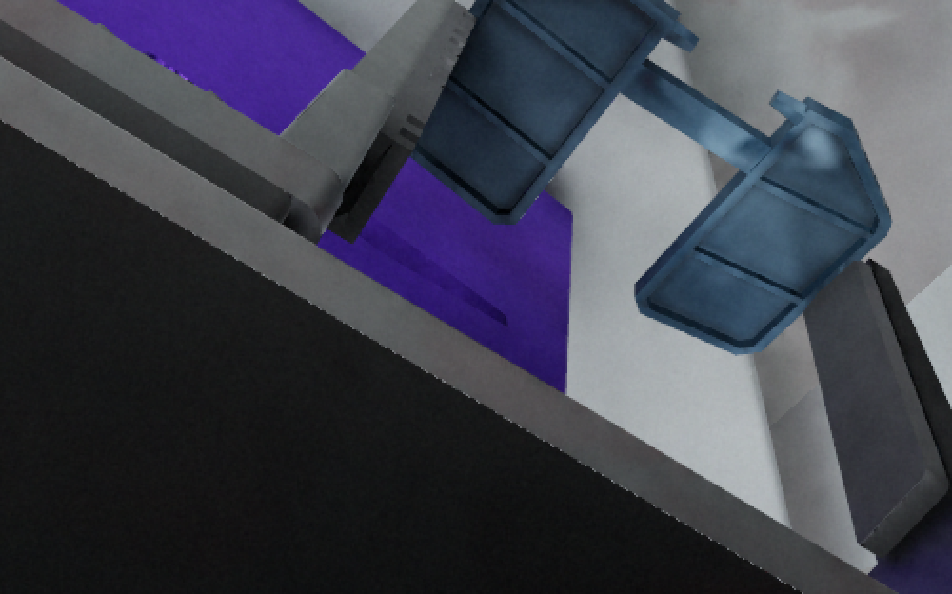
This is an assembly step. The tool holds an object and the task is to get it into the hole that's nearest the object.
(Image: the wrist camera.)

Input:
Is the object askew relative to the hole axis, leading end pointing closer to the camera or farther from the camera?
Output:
farther
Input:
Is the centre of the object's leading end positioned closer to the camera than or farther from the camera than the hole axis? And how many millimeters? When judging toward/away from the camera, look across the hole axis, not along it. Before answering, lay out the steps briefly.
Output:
Leading end at [571, 256], hole at [328, 198]
Gap along the axis ≈ 13.8 mm
Pushed straight in, it lands at [513, 320]
Its miss has a component of 26.7 px farther from the camera
Scale that way ≈ 2.66 px/mm
Offset = 26.7 / 2.66 = 10.0 mm
Answer: farther, 10.0 mm
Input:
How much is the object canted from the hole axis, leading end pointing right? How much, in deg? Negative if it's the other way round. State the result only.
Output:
3
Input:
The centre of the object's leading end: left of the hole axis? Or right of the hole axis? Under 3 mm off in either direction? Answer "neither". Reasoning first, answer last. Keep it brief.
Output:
Leading end at [571, 256], hole at [328, 198]
Gap along the axis ≈ 13.8 mm
Pushed straight in, it lands at [513, 320]
Its miss has a component of 220.3 px right
Scale that way ≈ 6.78 px/mm
Offset = 220.3 / 6.78 = 32.5 mm
Answer: right
